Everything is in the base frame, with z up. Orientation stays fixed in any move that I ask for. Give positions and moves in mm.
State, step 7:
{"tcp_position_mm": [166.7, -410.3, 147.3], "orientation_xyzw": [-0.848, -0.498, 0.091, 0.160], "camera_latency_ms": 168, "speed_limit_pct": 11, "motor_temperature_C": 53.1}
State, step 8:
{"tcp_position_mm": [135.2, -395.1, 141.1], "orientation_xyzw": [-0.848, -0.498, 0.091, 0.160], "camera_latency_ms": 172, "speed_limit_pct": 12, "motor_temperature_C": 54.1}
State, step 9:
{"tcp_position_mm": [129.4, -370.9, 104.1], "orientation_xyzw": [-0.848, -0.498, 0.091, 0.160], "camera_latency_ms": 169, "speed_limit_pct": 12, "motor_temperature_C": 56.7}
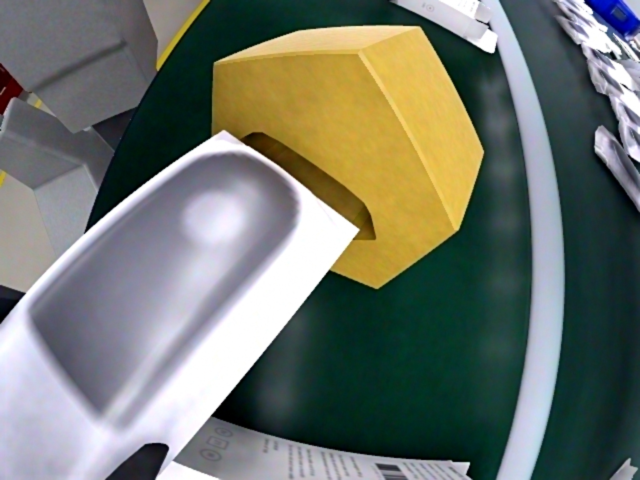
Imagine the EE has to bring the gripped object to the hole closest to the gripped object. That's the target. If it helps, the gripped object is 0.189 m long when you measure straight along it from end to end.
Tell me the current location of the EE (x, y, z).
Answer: [129.4, -370.9, 104.1]
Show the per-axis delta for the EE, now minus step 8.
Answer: [-5.8, 24.2, -37.0]
